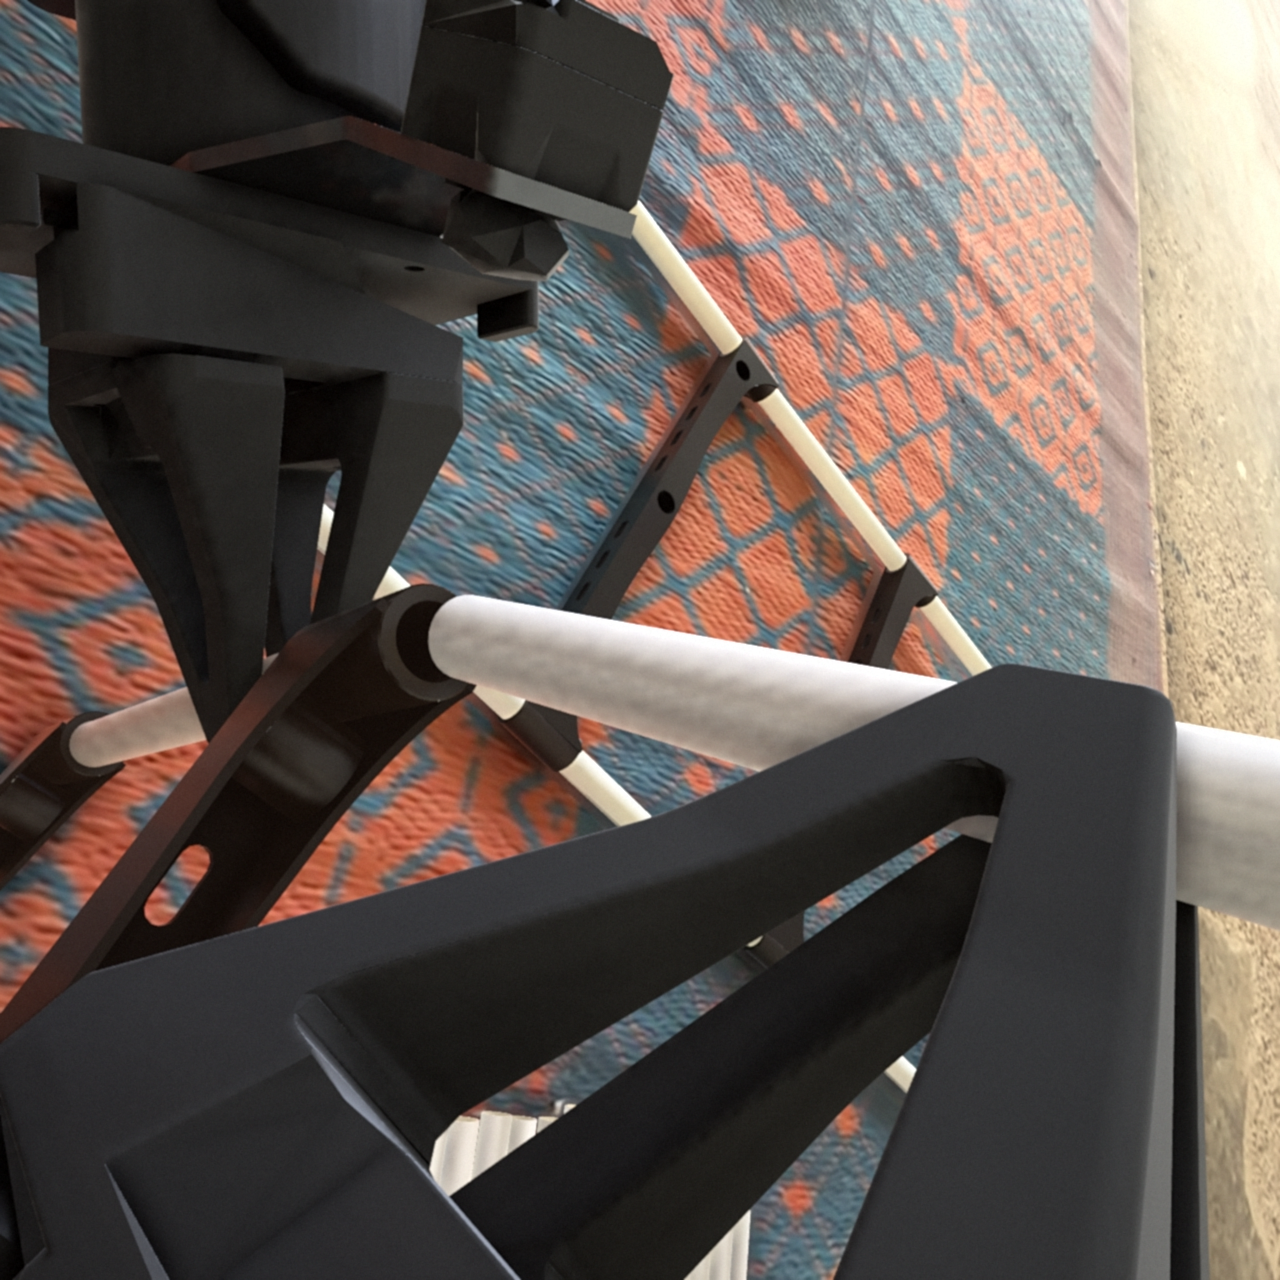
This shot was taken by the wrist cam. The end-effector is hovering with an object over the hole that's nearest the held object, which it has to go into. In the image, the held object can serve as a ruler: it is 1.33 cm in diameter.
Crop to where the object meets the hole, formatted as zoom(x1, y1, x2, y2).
zoom(360, 450, 720, 810)
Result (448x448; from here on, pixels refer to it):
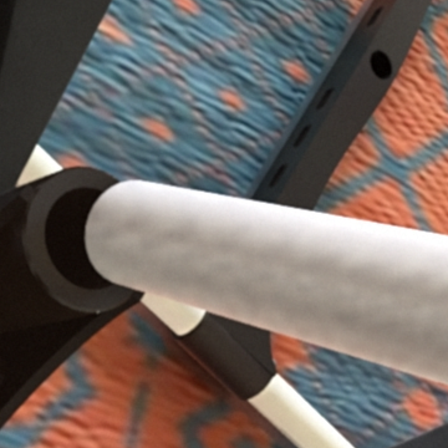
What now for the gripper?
Tilt the object's tail end 16 deg toward the top of the picture and 7 deg further from the camera, pivoting on its leading end. Move the object 0.9 mm toward the top of the picture and 1.3 mm nearer to the camera. Then push it straight in.
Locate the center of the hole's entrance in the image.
[90, 238]
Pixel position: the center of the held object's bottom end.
[132, 232]
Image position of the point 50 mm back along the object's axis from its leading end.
[404, 298]
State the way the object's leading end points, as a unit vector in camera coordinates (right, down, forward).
[-0.66, -0.13, 0.74]
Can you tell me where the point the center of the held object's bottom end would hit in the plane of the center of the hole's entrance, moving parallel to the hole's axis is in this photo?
[100, 242]
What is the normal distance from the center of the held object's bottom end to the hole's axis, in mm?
1.6 mm
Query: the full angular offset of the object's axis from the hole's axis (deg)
17 deg
